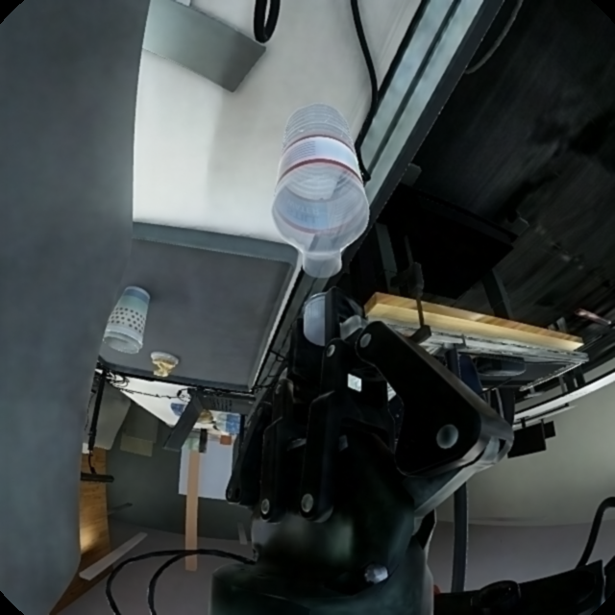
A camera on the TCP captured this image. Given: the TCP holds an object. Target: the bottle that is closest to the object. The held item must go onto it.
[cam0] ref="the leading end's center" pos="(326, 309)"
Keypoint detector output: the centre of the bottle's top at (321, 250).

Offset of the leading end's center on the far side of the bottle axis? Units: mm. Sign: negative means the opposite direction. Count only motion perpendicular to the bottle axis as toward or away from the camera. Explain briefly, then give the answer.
Leading end at (326, 309), bottle at (321, 250)
Gap along the axis ≈ 34.6 mm
Pushed straight on, it lands at (325, 262)
Its miss has a component of 11.9 px to the far side
Scale that way ≈ 1.07 px/mm
Offset = 11.9 / 1.07 = 11.1 mm
So: 11.1
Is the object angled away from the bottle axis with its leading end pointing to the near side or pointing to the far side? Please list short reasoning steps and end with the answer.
Leading end at (326, 309)
10 mm back along its center line: (327, 323)
If it were straight, that would be at (327, 325)
The difference has a component of 2.0 px to the near side
At about 0.86 px/mm, that's 2.0 / 0.86 = 2.3 mm
Its rear end leans asin(2.3 / 10) = 13° that way, so its leading end points to the far side
So: far side
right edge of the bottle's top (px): (341, 250)
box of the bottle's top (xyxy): [301, 236, 341, 263]
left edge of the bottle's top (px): (301, 251)
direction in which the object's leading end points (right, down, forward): [0.01, -0.71, 0.70]
